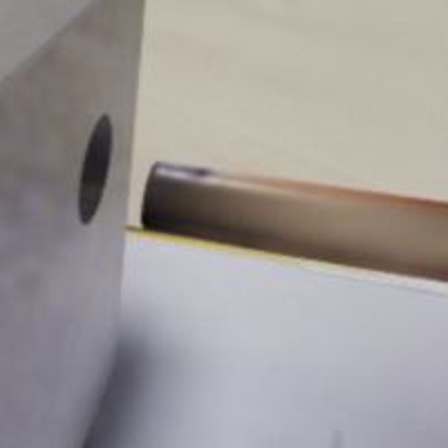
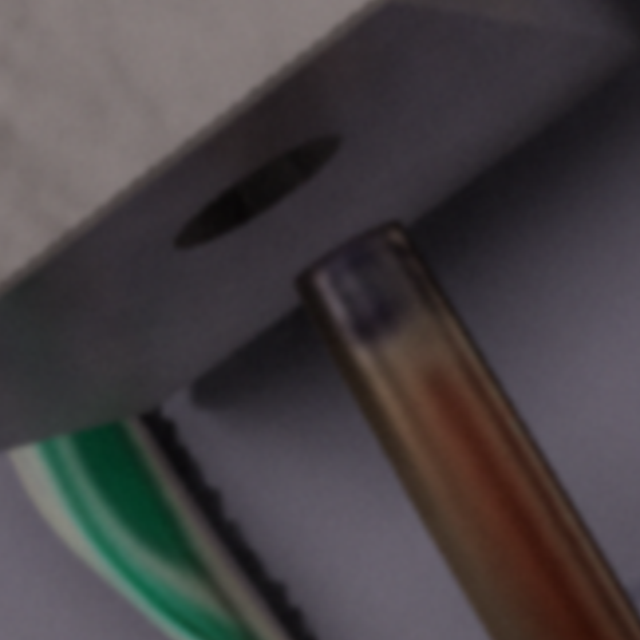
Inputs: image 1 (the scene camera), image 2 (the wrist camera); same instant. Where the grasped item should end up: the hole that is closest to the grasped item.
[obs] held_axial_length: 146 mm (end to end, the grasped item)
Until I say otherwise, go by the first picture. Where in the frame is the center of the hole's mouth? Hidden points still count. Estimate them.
(96, 170)

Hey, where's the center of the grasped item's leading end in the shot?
(150, 195)

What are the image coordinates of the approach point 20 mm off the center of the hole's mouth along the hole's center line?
(257, 196)

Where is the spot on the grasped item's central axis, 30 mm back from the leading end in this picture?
(399, 234)

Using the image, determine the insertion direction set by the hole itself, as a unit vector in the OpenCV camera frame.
[-0.95, -0.19, 0.24]

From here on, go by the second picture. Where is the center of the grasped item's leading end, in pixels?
(345, 252)

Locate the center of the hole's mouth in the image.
(258, 193)

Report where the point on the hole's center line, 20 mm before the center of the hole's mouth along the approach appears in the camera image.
(404, 425)

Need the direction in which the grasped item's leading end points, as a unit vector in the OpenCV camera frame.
[-0.51, -0.84, 0.20]

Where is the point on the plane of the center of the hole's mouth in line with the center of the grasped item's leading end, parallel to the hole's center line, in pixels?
(297, 176)

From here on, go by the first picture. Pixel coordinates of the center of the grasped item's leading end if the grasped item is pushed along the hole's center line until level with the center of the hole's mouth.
(99, 186)

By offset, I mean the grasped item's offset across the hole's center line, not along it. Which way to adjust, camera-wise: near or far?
Near.

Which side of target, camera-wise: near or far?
Far.

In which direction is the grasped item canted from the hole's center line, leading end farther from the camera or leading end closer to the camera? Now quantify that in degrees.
Farther, 2°

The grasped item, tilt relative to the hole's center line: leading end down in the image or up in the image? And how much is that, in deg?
Down, 1°
